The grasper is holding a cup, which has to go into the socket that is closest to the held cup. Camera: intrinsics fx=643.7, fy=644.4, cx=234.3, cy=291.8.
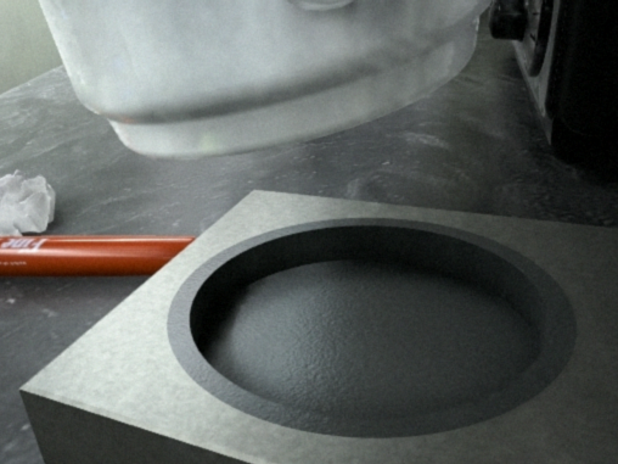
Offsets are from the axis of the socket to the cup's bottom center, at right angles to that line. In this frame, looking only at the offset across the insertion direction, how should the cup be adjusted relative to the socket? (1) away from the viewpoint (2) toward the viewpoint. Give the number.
2
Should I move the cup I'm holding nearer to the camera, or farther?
I should move it nearer.
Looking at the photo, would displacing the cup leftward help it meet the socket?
No
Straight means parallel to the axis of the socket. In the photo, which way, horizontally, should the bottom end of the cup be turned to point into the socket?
Left
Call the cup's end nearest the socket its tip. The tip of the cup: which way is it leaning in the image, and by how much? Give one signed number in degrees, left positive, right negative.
-9.5°
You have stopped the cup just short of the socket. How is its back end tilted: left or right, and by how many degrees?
Left, 9.5°
